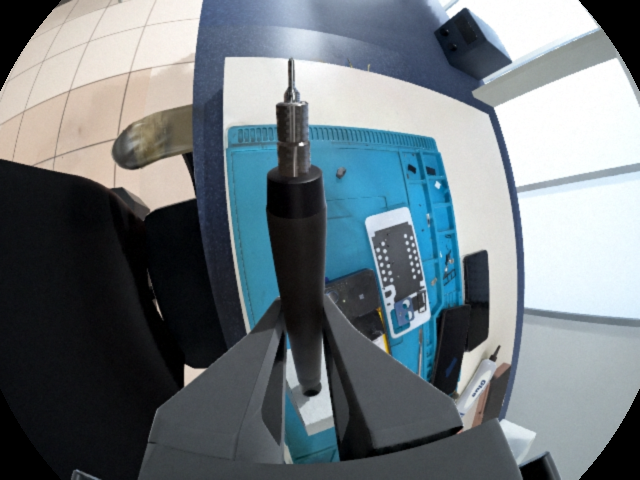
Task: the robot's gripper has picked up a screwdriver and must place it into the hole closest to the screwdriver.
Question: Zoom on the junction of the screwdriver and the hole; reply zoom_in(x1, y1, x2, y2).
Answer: zoom_in(270, 320, 370, 420)
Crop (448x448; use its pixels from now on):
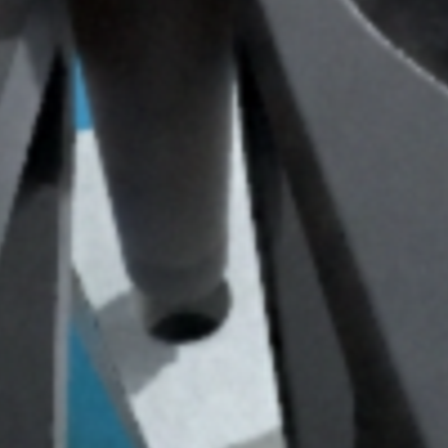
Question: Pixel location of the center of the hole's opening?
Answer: (180, 299)
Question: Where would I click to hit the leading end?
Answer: (175, 258)
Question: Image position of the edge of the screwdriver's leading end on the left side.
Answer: (123, 263)
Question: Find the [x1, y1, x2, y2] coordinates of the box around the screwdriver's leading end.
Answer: [123, 212, 228, 306]
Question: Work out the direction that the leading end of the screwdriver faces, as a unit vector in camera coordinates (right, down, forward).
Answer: [-0.01, 0.79, 0.61]
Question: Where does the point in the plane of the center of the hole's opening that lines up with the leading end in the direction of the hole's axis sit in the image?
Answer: (180, 301)
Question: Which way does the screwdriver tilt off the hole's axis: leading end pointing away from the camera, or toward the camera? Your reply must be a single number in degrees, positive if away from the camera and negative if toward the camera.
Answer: 4
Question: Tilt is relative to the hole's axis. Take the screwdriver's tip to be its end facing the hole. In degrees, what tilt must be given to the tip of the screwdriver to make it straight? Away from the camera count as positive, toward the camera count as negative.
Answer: -4°
